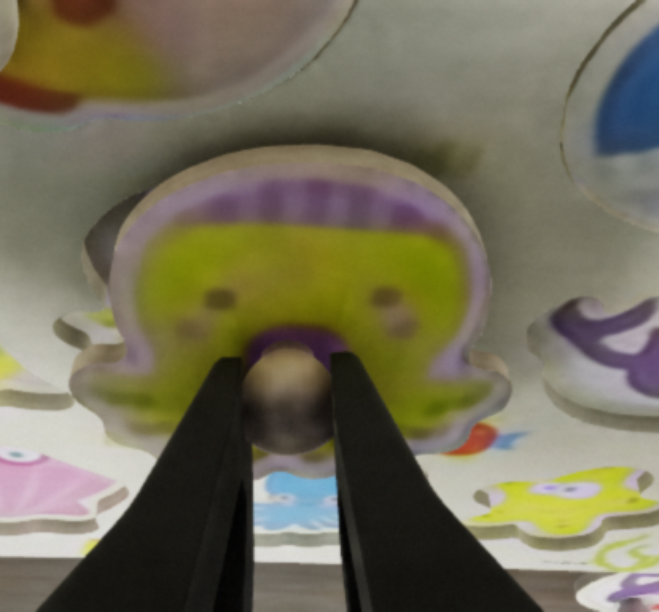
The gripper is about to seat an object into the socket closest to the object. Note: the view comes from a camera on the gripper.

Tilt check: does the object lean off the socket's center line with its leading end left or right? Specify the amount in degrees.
0.2° right
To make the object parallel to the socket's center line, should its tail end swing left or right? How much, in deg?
0.2° right
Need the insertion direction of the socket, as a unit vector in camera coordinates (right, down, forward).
[-0.01, -0.84, 0.54]
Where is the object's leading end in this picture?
[294, 340]
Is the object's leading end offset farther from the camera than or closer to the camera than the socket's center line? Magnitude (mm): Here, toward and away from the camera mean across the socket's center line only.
10.8 mm closer
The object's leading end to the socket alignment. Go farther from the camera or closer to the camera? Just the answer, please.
Farther
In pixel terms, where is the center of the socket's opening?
[255, 311]
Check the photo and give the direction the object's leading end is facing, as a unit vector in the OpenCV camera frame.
[-0.01, -0.68, 0.73]
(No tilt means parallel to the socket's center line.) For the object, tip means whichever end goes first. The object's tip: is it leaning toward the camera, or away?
away
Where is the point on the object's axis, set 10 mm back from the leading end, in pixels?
[295, 397]
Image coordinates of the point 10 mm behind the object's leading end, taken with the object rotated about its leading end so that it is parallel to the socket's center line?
[295, 408]
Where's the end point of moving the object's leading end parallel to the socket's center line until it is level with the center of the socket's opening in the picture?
[292, 269]
